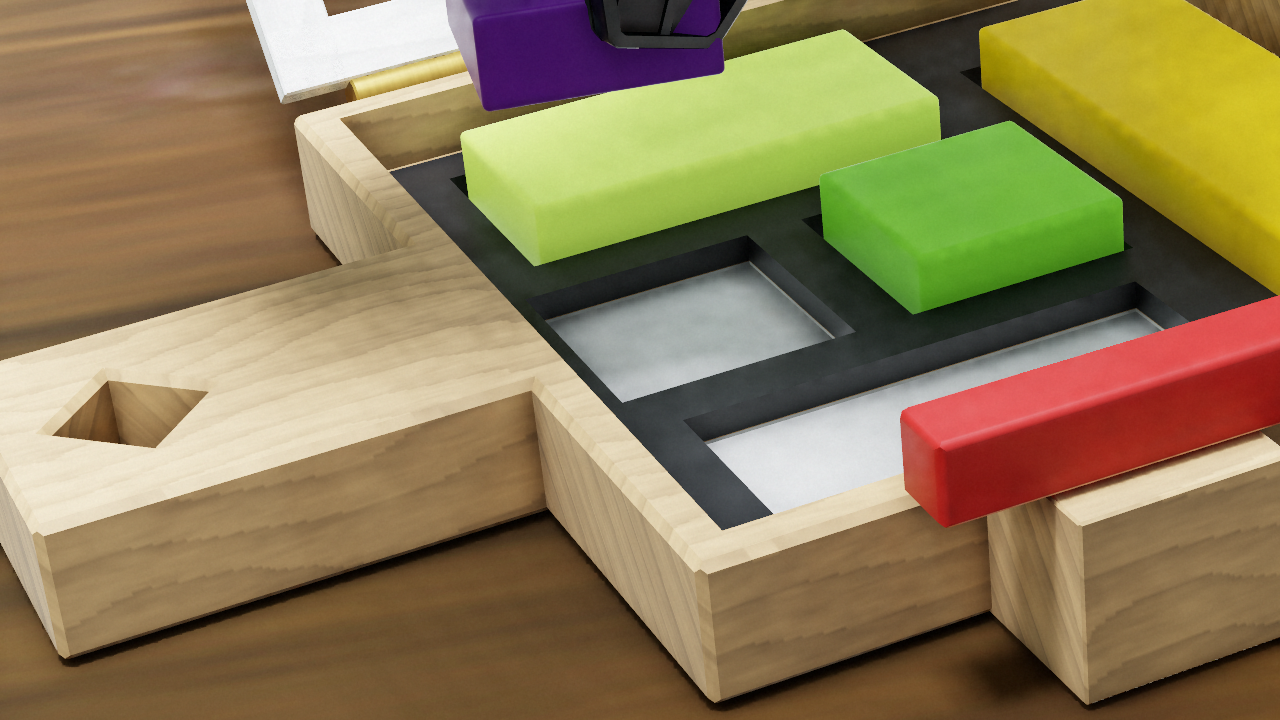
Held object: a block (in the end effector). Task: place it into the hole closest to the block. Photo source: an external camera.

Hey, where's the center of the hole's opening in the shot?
(687, 315)
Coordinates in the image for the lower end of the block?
(583, 50)
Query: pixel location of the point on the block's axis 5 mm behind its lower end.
(579, 9)
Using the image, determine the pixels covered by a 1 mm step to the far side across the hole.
4.0
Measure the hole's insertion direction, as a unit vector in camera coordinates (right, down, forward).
[0.10, 0.87, 0.48]
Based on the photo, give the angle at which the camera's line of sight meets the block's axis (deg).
67.8
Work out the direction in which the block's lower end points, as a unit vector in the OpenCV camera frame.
[0.09, 0.88, 0.46]
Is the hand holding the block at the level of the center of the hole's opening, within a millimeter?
no
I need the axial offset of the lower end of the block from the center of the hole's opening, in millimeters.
34
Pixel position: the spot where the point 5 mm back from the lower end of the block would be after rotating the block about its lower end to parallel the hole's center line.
(578, 9)
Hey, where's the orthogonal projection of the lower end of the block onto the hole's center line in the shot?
(659, 47)
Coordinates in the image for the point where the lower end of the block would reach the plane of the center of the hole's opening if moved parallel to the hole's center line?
(614, 316)
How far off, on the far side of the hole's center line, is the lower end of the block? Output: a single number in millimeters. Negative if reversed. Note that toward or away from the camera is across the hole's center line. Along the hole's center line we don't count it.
2
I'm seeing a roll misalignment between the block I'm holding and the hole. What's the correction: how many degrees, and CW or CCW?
12.2° CCW
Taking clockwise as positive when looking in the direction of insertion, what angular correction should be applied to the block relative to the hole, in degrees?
-12.2°
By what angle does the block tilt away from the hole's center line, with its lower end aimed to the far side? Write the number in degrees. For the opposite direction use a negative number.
-1.1
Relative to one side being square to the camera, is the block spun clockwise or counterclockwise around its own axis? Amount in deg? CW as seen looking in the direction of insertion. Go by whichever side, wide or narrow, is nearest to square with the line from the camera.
8.2° counterclockwise
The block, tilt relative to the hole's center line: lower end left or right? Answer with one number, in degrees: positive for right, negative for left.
-0.5
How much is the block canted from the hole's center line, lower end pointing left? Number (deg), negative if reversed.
0.5
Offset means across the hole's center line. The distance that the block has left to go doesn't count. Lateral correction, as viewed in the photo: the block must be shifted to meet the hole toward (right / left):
Right
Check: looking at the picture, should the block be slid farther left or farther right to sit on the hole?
Farther right
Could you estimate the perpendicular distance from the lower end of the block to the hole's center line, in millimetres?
9
